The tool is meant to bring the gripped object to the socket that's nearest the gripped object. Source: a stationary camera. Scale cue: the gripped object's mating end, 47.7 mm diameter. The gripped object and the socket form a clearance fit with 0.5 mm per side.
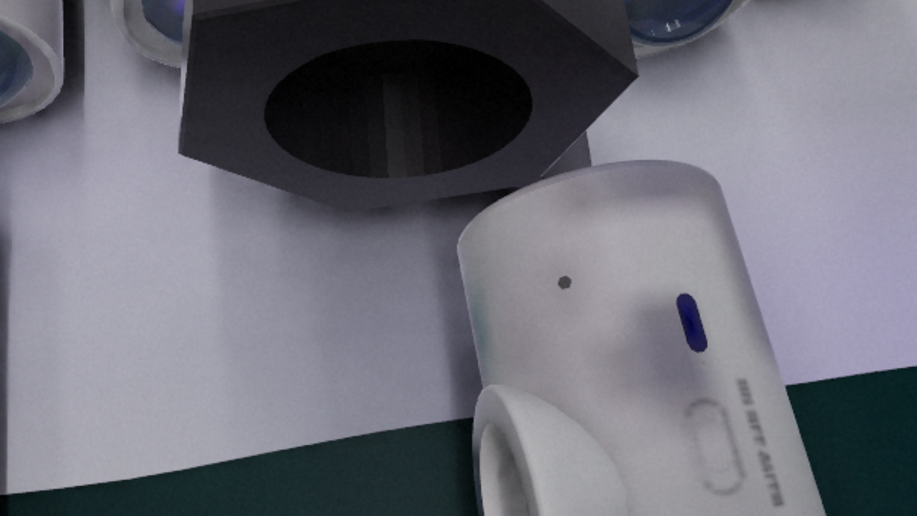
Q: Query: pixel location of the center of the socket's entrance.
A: (400, 119)
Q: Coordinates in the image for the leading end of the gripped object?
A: (585, 220)
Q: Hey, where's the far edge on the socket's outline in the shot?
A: (418, 176)
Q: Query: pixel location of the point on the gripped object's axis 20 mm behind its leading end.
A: (612, 325)
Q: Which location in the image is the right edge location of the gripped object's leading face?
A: (715, 194)
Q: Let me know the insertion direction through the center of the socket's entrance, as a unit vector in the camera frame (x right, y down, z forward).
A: [-0.09, -0.93, 0.35]
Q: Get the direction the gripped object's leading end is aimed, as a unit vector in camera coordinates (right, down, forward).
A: [-0.17, -0.92, 0.35]
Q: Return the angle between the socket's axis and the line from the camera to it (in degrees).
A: 60 degrees
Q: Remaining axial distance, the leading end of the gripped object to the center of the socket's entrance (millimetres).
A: 21.3 mm
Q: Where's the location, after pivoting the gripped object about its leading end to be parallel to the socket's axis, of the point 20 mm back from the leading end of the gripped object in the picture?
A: (602, 326)
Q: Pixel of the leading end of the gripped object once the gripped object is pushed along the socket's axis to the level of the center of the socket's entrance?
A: (569, 117)
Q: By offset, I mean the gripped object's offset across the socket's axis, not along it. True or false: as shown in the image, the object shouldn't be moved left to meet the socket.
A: False
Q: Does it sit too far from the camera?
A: Yes.
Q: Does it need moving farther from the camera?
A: No.
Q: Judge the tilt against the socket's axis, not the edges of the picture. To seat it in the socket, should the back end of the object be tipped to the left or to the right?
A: left
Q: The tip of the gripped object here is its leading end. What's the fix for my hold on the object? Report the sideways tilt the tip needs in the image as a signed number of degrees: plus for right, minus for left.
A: 5°
